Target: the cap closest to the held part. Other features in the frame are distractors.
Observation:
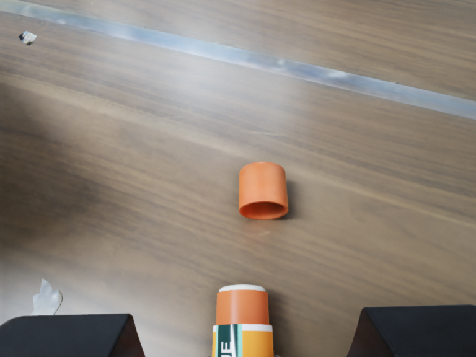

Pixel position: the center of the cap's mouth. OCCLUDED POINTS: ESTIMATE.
[263, 211]
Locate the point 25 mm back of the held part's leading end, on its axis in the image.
[242, 346]
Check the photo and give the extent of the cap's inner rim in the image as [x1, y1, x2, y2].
[241, 202, 286, 219]
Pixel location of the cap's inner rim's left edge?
[240, 211]
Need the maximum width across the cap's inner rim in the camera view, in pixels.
45 px
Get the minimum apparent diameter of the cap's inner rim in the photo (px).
17 px
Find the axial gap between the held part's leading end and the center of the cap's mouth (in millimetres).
41.0 mm
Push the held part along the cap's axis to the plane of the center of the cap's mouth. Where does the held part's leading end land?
[242, 211]
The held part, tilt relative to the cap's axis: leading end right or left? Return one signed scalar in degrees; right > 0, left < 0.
-1
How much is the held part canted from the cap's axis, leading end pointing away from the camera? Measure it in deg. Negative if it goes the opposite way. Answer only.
1
